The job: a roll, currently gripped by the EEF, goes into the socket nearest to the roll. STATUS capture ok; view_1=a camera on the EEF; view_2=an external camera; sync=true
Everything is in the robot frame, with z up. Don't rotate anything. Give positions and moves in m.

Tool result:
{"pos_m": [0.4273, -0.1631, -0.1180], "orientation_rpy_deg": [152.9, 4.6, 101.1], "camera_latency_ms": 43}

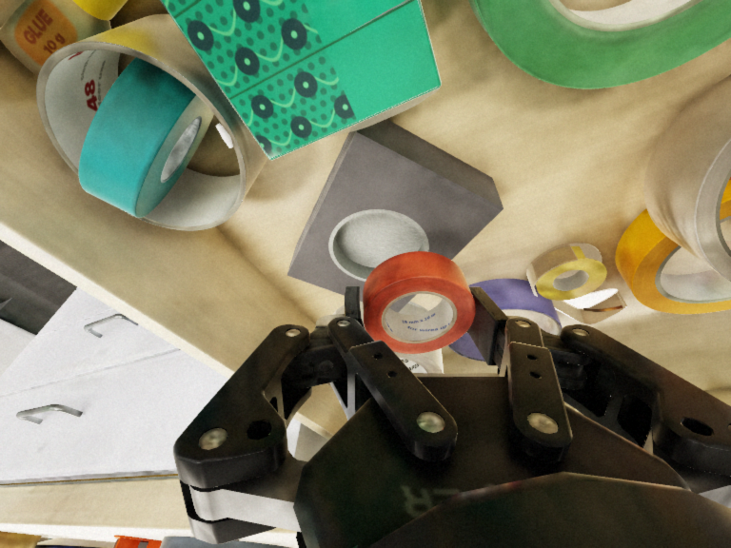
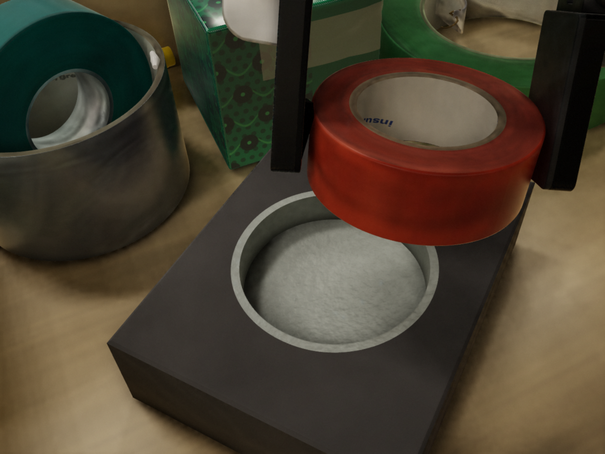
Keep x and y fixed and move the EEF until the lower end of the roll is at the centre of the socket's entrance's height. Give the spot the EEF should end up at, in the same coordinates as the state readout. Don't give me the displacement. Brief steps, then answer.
Now at [0.4273, -0.1631, -0.1180]
Move by [0.0000, 0.0000, -0.0322]
x: 0.4273 + 0.0000 = 0.4273
y: -0.1631 + 0.0000 = -0.1631
z: -0.1180 - 0.0322 = -0.1502
Answer: [0.4273, -0.1631, -0.1502]
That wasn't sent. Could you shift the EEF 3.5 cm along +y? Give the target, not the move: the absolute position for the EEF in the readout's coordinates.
[0.4273, -0.1281, -0.1180]
